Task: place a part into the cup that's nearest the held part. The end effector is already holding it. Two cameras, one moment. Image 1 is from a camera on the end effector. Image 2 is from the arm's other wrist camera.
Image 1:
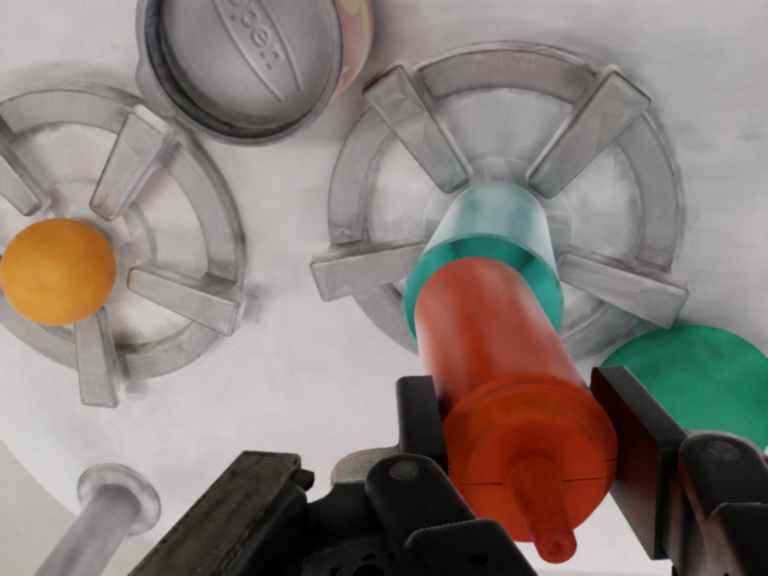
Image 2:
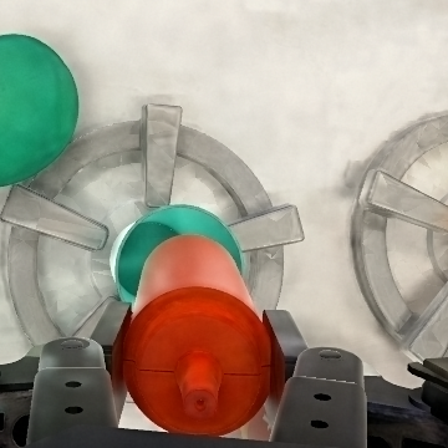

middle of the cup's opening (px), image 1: (481, 309)
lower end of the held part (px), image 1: (474, 313)
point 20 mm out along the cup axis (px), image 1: (476, 341)
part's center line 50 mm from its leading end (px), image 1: (499, 385)
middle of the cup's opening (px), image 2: (180, 270)
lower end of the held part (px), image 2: (190, 283)
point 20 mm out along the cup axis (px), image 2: (193, 274)
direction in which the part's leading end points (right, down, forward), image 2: [0.07, -0.02, 1.00]
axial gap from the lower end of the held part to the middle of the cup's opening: 10.3 mm
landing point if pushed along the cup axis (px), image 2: (183, 280)
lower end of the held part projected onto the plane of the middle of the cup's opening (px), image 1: (477, 298)
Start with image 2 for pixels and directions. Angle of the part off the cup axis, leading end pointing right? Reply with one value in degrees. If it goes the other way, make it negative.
12
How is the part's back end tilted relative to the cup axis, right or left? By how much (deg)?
left, 12°
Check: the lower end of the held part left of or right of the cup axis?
right
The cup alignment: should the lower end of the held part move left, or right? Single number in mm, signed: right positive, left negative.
-1.2
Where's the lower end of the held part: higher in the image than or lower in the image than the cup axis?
lower
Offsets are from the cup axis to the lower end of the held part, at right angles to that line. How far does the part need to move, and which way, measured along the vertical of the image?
3.6 mm toward the top
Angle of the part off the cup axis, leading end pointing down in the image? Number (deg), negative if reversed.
-7
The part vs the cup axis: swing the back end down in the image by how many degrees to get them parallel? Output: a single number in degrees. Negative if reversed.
-7
